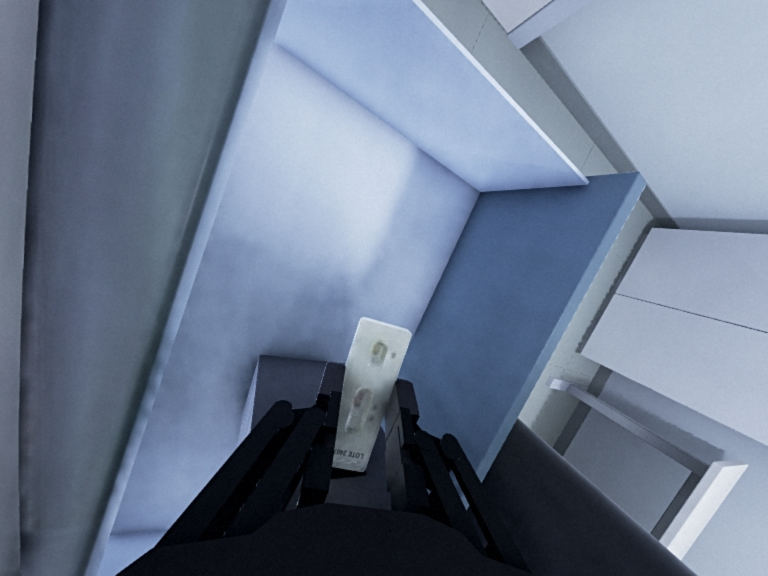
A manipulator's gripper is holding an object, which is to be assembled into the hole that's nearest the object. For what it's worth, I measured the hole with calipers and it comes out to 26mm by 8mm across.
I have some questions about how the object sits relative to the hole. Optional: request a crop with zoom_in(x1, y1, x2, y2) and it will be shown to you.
zoom_in(240, 270, 480, 510)
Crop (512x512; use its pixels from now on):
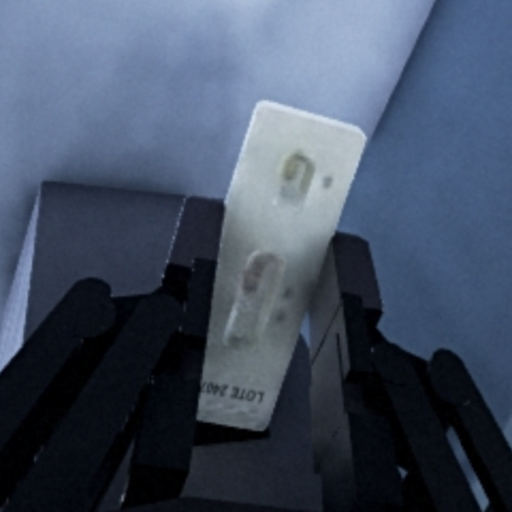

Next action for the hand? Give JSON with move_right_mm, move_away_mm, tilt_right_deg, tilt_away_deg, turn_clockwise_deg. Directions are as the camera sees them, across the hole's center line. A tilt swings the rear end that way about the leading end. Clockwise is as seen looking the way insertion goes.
{"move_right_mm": 0.4, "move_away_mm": 0.0, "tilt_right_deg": 2, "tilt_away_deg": -4, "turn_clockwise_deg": -17}

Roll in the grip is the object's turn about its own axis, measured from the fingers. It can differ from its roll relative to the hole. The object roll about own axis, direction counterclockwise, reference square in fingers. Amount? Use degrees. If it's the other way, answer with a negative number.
0

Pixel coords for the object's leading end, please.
(213, 414)

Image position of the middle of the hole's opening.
(211, 426)

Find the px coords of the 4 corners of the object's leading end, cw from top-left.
(162, 395), (264, 414), (265, 433), (159, 415)

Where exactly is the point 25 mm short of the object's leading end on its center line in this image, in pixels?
(248, 309)

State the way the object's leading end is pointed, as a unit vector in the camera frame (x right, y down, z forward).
[-0.31, 0.95, 0.10]

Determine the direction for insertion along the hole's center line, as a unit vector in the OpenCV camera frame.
[-0.33, 0.93, 0.16]

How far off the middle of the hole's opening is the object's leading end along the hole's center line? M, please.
0.0028 m

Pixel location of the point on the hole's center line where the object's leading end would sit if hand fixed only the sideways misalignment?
(215, 415)

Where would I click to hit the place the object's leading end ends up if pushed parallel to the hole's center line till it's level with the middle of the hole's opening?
(209, 425)
